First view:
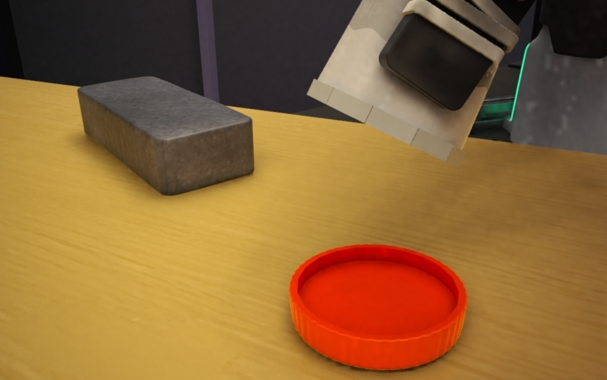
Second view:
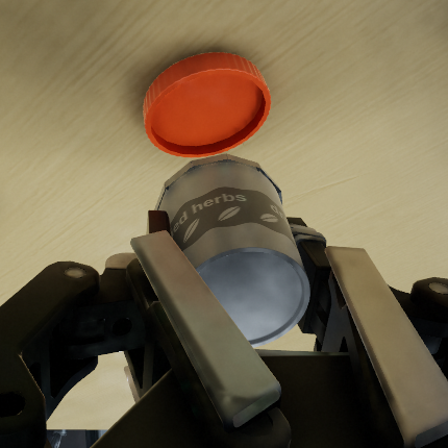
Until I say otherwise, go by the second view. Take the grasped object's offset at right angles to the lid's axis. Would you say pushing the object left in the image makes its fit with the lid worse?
Yes
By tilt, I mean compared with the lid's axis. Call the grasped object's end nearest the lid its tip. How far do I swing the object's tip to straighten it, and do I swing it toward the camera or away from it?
29°, toward the camera
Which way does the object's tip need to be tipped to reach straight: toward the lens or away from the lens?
Toward the lens, by 29°.
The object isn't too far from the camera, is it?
No, it isn't.
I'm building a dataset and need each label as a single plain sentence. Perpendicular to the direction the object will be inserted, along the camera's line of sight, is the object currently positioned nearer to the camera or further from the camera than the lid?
It is positioned nearer to the camera.
